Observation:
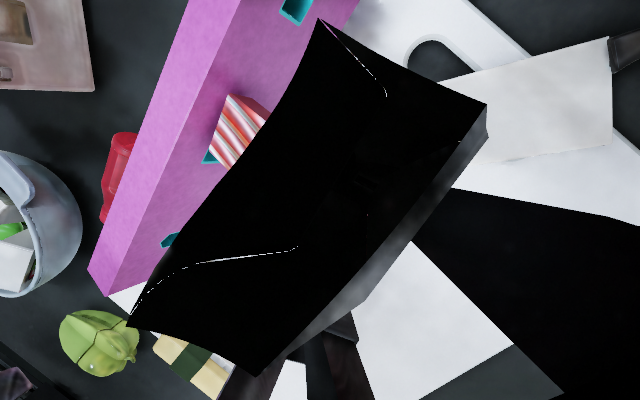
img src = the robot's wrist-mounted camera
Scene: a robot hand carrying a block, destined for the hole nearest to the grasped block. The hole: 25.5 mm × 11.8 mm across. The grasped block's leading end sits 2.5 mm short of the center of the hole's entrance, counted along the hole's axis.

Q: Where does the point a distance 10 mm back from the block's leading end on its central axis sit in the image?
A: (244, 137)

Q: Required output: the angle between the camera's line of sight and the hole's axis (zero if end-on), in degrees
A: 55

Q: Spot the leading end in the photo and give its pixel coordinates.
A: (229, 123)

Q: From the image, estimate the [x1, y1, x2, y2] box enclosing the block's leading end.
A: [207, 91, 251, 151]

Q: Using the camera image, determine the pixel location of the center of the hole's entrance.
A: (226, 137)

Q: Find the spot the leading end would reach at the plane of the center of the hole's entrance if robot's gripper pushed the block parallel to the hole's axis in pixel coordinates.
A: (225, 119)

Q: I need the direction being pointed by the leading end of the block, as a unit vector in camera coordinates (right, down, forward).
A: [-0.69, -0.60, 0.40]

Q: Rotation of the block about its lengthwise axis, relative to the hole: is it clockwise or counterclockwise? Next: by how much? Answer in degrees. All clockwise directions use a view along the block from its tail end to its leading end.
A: 2° counterclockwise

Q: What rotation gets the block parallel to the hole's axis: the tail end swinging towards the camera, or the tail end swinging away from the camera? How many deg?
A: 9° away

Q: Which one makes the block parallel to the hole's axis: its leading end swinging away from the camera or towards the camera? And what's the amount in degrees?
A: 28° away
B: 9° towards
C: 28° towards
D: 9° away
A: B

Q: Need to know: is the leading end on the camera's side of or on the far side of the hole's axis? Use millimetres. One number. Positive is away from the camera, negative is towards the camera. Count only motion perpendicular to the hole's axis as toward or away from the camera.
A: -8.9

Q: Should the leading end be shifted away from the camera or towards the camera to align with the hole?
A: away

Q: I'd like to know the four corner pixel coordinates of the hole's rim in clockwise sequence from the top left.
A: (229, 110), (249, 113), (223, 160), (202, 161)
